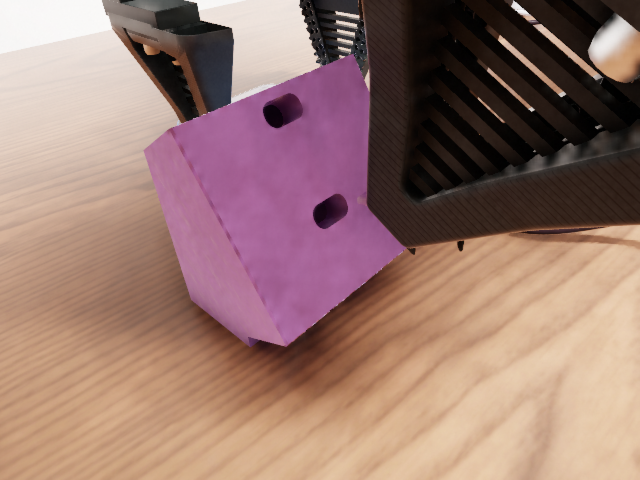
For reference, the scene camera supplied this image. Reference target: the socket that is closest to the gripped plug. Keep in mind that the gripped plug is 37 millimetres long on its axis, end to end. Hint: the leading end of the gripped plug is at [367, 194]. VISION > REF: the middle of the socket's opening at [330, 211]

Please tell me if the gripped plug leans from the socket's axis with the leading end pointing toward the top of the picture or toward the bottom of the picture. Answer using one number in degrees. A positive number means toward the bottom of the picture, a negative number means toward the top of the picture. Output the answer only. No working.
-14

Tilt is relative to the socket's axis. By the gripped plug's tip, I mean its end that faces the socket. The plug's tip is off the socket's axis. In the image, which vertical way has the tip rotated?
Up

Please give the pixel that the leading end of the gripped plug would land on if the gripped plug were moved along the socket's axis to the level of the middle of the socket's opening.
[332, 202]

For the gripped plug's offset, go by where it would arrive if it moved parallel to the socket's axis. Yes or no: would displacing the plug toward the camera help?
Yes

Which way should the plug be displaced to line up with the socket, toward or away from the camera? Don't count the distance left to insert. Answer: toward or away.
toward

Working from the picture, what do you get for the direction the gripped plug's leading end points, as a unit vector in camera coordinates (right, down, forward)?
[-0.66, -0.17, 0.73]

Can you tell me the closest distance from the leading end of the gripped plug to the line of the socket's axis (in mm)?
2.7
